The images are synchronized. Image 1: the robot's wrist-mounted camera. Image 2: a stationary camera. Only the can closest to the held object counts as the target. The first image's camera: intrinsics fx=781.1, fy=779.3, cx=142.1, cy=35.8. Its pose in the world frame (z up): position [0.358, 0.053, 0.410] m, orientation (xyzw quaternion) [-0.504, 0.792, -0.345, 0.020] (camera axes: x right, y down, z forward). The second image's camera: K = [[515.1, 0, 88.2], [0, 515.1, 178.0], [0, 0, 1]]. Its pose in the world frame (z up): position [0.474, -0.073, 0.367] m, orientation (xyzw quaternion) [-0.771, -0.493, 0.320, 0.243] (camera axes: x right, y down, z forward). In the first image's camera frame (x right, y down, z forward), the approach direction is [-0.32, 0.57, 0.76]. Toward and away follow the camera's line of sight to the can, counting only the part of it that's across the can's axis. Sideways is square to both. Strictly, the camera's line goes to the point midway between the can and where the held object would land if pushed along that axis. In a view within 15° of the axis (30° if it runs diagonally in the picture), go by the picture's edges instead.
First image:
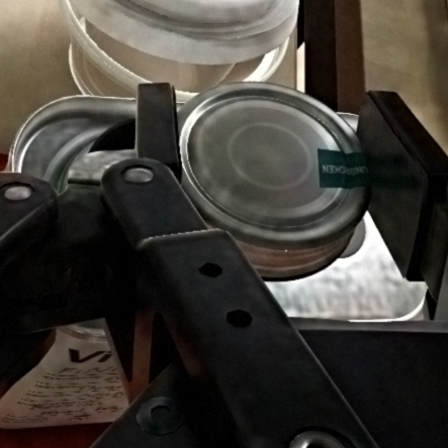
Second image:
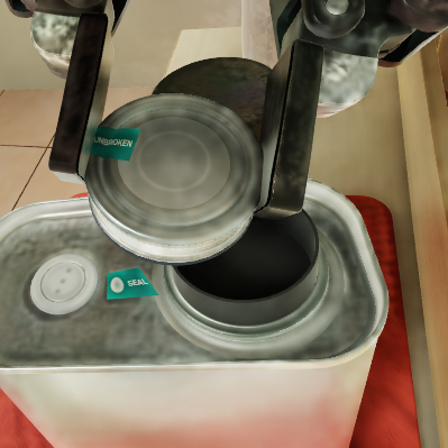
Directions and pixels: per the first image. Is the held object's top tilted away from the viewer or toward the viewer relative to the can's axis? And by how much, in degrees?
0 degrees
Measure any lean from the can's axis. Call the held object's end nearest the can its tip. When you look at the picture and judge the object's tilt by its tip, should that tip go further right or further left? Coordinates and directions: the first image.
The tip should go further left.
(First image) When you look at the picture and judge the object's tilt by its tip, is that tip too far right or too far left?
The tip is too far right.
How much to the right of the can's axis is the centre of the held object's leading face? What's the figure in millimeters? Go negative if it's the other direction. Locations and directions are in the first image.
15.6
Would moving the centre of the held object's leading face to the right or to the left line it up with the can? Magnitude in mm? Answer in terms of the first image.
Left, 15.6 mm
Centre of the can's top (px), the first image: (162, 190)
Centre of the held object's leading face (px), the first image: (257, 192)
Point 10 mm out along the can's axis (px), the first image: (177, 171)
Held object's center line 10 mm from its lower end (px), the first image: (266, 163)
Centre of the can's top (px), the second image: (239, 238)
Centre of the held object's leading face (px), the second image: (170, 188)
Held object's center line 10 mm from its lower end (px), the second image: (172, 166)
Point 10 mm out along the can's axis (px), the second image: (237, 214)
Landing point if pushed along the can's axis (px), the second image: (178, 224)
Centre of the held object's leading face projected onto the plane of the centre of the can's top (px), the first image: (229, 218)
